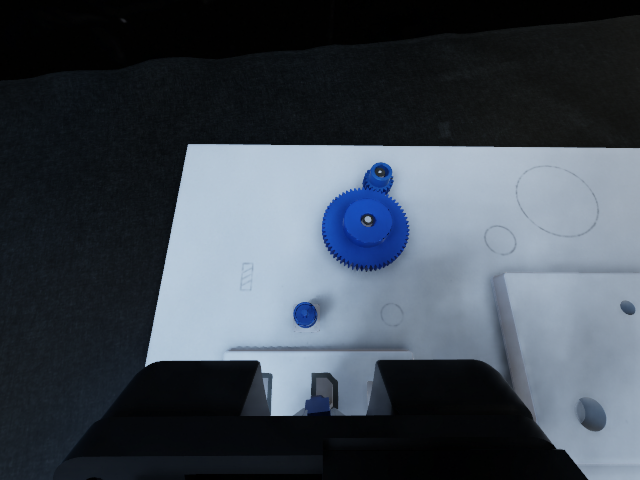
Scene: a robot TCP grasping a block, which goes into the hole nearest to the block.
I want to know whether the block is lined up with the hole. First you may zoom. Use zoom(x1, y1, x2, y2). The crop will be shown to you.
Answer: zoom(250, 350, 370, 470)
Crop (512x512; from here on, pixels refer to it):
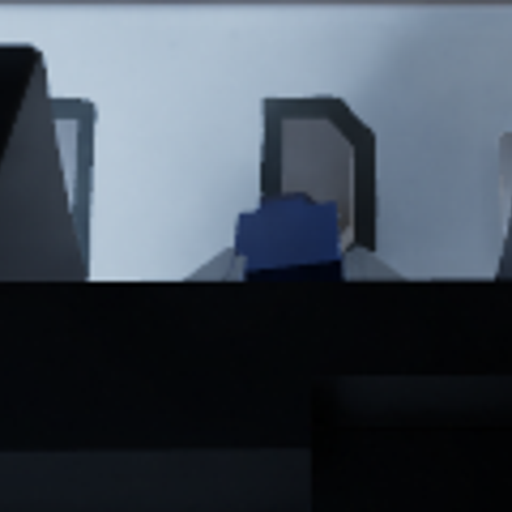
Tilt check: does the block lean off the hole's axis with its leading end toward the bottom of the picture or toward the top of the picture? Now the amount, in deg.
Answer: Unclear from this view: somewhere between 32.0° up and 4.0° up. I'd look again from closer, or from another side.
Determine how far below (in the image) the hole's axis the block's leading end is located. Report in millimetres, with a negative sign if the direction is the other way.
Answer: +6.3
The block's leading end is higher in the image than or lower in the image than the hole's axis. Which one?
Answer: Lower
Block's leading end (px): (296, 261)
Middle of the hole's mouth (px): (318, 194)
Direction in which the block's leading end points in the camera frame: [0.00, 0.14, 0.99]
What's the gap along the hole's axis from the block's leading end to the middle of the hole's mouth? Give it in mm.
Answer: Unclear from nearly end-on: probably 5 to 25 mm. A side view would settle it.
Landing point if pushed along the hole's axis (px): (295, 246)
